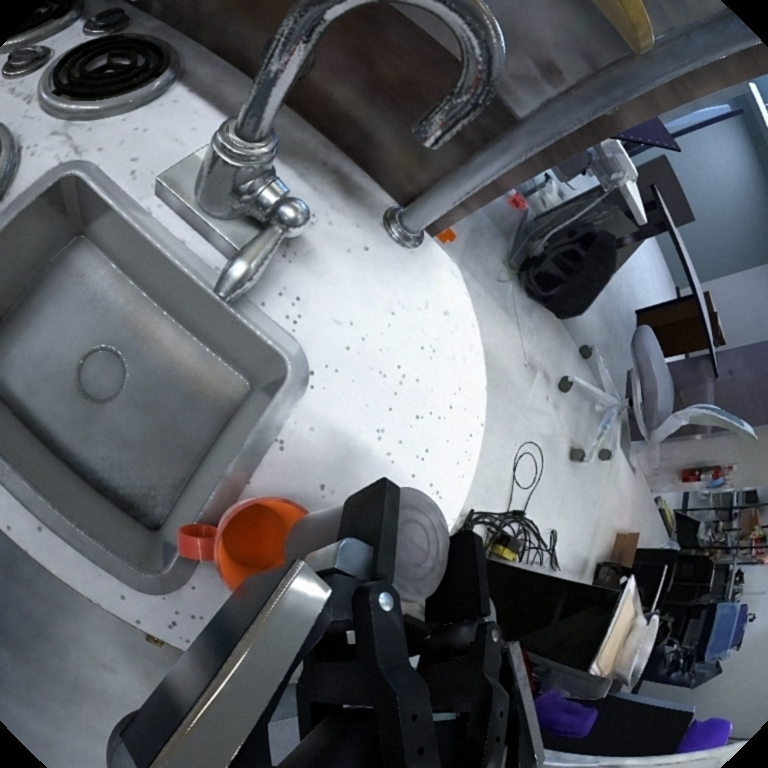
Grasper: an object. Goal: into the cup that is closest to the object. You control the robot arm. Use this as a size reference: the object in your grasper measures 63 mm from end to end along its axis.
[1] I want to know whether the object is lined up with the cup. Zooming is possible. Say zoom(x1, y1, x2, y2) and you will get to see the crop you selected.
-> zoom(180, 440, 470, 730)
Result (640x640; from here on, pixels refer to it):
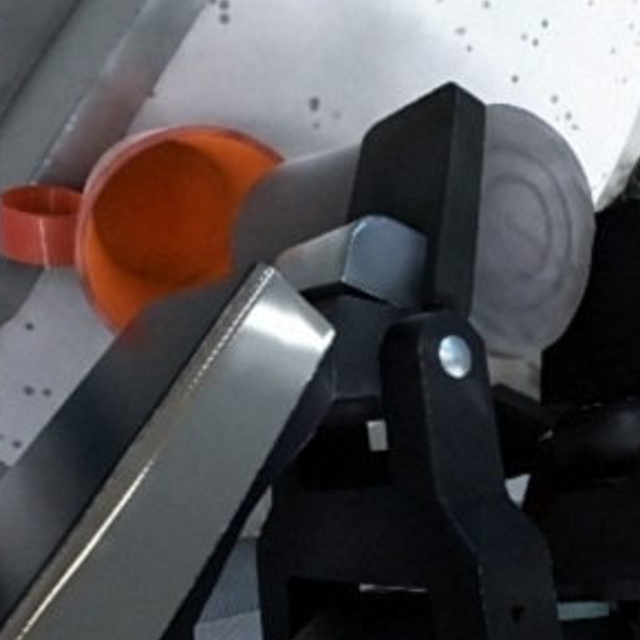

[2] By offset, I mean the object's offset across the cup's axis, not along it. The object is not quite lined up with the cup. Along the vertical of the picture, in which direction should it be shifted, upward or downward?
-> Downward

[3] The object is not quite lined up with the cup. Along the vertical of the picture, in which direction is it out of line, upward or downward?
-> Upward

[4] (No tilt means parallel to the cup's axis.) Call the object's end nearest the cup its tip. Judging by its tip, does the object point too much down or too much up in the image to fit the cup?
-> down

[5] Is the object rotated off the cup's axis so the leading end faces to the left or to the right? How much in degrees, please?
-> left, 10.1°

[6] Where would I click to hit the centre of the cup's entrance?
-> (202, 251)

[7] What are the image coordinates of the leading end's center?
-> (315, 253)

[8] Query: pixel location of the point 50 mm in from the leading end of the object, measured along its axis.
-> (473, 238)

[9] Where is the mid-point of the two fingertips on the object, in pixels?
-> (512, 166)

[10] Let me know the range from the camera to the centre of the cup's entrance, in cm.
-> 18.3 cm

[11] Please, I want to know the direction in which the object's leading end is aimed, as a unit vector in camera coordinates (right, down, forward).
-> [-0.67, 0.41, 0.62]

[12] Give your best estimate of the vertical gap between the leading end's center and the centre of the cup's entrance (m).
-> 0.0138 m

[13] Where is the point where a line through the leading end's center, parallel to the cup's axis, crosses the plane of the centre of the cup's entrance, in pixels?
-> (291, 238)

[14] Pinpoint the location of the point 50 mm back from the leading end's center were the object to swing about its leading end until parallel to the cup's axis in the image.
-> (438, 327)

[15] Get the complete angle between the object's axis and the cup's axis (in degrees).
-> 19.4°
